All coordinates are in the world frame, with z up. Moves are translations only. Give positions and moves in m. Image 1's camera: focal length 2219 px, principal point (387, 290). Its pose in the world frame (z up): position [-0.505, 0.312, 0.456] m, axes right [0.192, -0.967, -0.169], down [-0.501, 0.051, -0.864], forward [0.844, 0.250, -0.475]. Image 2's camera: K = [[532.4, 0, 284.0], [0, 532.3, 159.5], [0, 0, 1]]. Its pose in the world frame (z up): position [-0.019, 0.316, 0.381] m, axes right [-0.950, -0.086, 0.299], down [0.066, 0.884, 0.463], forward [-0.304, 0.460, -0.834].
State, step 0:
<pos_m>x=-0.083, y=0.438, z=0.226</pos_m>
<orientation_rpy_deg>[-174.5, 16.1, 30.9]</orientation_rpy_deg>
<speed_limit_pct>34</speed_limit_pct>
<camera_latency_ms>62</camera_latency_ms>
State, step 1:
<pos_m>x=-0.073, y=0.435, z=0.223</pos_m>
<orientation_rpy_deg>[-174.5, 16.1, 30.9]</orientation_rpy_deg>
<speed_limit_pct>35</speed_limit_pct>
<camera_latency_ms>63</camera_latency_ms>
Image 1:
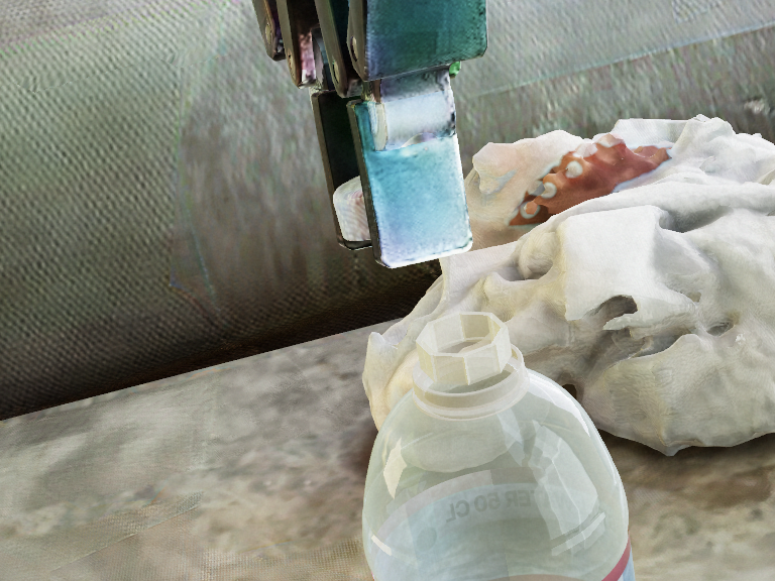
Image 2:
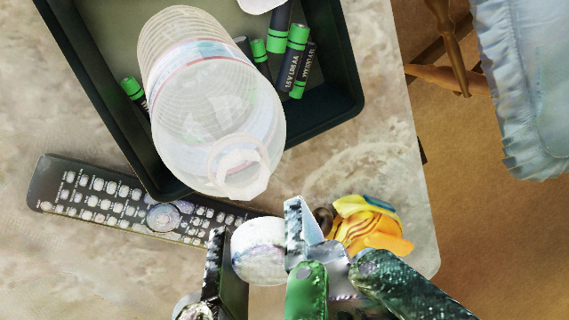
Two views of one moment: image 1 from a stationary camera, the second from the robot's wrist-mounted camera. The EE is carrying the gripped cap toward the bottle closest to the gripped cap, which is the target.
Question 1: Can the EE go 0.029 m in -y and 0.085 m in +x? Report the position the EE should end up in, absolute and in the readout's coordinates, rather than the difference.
x=0.012, y=0.406, z=0.223
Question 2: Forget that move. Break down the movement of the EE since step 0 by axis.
x=0.010, y=-0.003, z=-0.003
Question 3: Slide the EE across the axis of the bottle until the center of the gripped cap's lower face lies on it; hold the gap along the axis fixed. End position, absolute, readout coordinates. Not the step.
x=-0.072, y=0.426, z=0.223
